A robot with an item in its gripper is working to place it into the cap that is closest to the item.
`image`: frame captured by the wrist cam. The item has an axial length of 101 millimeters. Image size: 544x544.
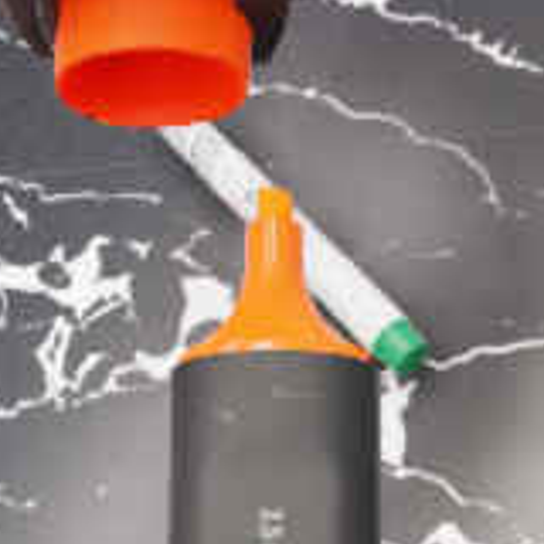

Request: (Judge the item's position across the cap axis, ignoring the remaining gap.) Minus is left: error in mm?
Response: 17.1 mm

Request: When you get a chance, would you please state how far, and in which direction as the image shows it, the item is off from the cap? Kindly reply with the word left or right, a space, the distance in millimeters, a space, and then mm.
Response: right 17.1 mm

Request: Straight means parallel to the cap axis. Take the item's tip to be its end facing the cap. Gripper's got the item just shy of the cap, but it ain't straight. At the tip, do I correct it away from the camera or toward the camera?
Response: Away

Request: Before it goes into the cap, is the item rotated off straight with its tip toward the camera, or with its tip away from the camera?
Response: It's rotated with its tip toward the camera.

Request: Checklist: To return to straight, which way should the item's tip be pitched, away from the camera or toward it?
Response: The tip should be pitched 4° away from the camera.
